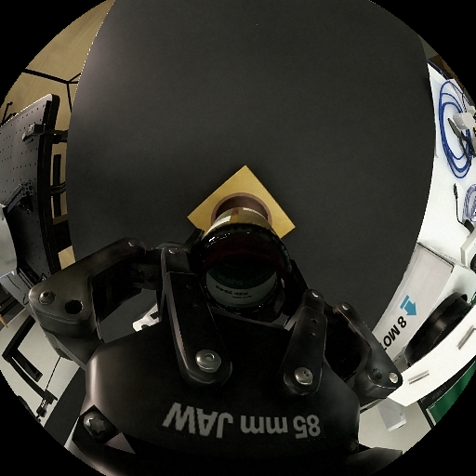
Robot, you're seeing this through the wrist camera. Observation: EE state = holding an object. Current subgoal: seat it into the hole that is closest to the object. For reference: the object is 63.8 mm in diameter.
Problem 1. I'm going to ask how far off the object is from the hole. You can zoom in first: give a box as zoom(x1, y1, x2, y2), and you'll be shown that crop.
zoom(140, 160, 360, 380)
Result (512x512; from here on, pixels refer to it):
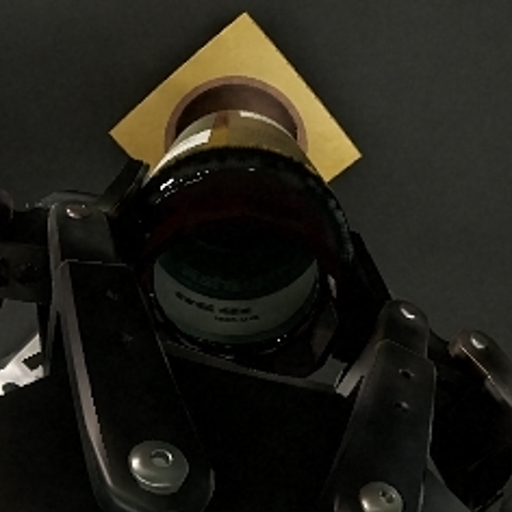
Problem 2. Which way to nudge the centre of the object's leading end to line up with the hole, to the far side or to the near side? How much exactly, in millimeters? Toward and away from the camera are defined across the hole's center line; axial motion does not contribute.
5.7 mm to the near side
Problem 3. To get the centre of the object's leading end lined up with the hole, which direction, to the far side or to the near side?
Near side
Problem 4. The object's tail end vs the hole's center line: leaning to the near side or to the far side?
Near side
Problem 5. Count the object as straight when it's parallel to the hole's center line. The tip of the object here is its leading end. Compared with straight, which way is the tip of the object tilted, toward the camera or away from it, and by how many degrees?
Away from the camera, 4°
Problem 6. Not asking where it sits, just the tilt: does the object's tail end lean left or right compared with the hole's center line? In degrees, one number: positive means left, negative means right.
-1
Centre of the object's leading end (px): (235, 178)
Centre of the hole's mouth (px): (235, 147)
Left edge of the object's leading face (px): (169, 172)
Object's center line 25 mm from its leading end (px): (235, 194)
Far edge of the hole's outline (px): (229, 206)
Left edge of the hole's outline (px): (171, 141)
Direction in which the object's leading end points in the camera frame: [0.02, -0.27, 0.96]
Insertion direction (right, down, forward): [0.05, -0.34, 0.94]
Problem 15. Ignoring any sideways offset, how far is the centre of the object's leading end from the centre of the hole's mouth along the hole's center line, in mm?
Hard to tell from this far: roughly 24 to 48 mm. A closer look would settle it.
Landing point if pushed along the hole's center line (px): (237, 158)
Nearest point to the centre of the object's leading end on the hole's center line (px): (233, 166)
